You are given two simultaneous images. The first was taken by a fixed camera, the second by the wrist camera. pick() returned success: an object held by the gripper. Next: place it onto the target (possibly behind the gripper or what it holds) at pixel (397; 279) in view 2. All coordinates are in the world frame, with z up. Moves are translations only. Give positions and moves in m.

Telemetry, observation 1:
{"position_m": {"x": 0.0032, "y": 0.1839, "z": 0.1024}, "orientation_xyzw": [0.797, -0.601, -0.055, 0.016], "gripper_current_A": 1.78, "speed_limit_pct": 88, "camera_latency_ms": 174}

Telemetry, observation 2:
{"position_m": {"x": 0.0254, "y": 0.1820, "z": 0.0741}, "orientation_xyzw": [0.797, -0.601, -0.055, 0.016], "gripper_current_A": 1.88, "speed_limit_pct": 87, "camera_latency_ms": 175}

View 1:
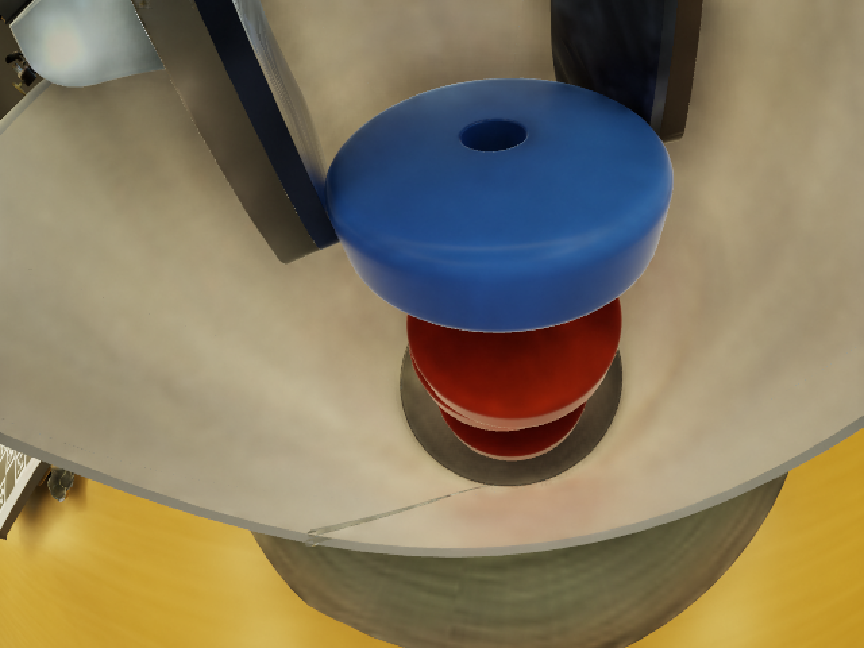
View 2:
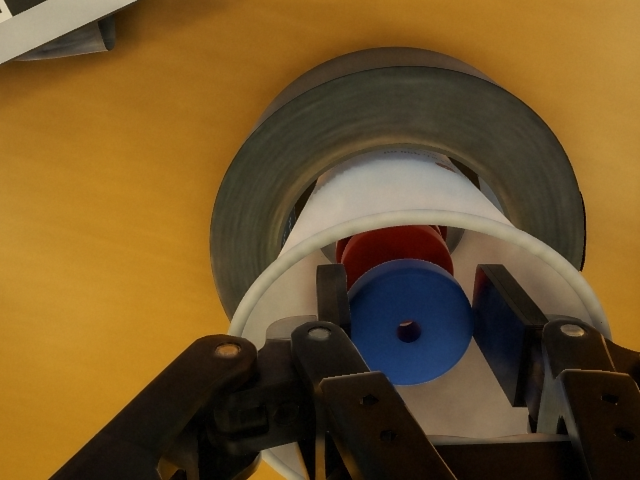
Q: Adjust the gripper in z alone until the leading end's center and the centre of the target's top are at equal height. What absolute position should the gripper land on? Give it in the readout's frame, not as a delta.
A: {"x": 0.0254, "y": 0.1820, "z": 0.0520}
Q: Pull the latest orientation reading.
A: [0.797, -0.601, -0.055, 0.016]
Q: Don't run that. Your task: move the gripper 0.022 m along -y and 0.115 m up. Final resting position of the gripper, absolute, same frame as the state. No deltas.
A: {"x": 0.0254, "y": 0.1600, "z": 0.1891}
